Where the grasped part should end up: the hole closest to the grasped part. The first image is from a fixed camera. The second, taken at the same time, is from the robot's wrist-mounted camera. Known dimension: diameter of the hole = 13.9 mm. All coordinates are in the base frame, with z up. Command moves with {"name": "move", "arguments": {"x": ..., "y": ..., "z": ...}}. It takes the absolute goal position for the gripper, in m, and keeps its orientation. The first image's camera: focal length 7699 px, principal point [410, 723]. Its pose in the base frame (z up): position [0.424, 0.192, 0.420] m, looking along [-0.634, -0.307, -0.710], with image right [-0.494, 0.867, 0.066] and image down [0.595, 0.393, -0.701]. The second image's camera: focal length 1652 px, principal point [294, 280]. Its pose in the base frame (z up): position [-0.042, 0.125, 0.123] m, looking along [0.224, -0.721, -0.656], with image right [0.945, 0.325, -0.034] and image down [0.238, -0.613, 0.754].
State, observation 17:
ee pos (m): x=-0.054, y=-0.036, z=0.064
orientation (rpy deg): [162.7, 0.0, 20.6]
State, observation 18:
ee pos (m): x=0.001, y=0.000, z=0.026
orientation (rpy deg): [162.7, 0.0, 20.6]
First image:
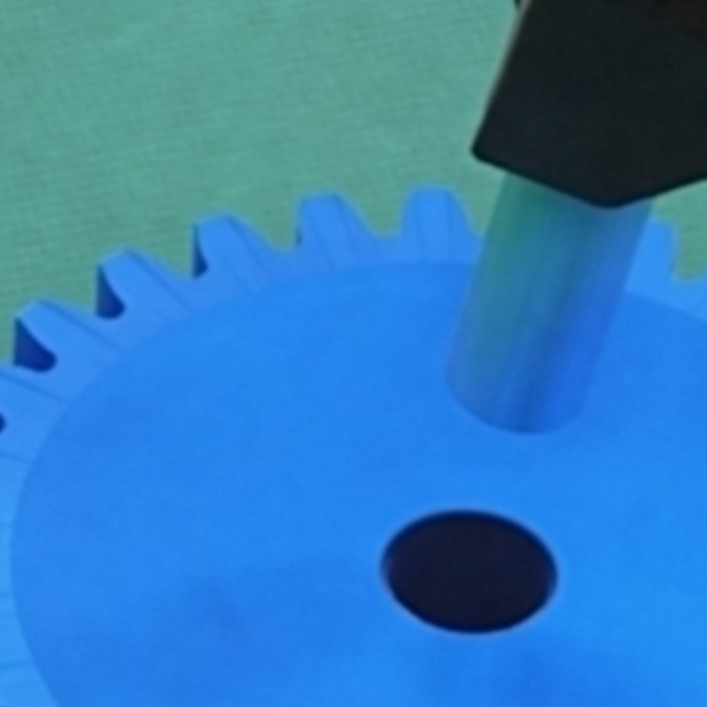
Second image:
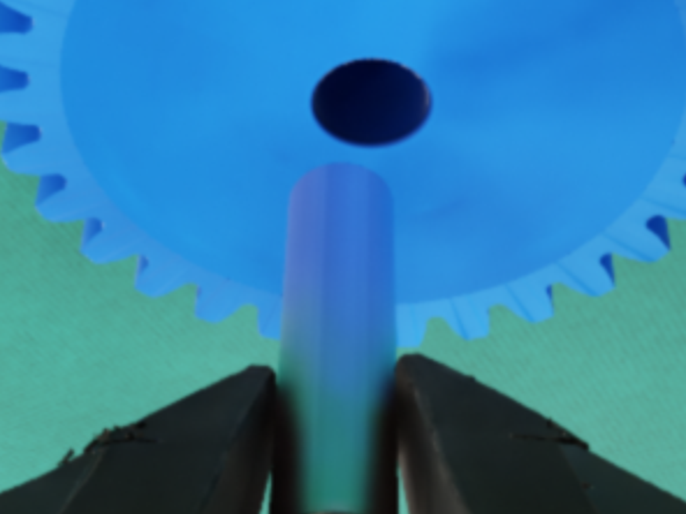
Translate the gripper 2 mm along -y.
{"name": "move", "arguments": {"x": 0.001, "y": -0.002, "z": 0.026}}
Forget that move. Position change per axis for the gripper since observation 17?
x=0.055, y=0.036, z=-0.038
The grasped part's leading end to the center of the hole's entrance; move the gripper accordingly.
{"name": "move", "arguments": {"x": 0.005, "y": -0.001, "z": 0.007}}
